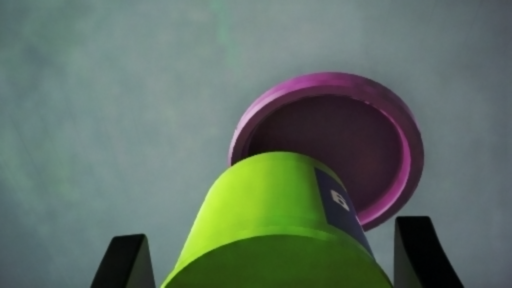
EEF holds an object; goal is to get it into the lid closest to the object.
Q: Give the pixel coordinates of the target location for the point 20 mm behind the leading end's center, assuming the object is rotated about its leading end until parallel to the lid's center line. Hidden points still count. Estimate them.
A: x=268, y=267
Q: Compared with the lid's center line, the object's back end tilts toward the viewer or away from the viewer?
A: Toward
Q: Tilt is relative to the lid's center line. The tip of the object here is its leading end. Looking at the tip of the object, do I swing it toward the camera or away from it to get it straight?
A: Toward
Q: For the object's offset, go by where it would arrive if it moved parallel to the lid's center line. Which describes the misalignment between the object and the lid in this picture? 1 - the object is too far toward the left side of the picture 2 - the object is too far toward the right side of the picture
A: 1
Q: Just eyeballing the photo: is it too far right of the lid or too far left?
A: It's too far left.
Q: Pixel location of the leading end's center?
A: x=275, y=214
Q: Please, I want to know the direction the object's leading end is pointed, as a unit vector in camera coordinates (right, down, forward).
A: [0.01, -0.37, 0.93]
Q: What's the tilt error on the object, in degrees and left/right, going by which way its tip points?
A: 5° left
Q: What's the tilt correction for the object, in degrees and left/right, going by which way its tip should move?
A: 5° right
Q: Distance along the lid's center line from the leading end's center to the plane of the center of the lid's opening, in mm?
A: 9.6 mm
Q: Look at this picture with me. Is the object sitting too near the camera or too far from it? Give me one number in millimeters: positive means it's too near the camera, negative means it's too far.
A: -9.3 mm
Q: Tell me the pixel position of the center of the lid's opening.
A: x=323, y=167
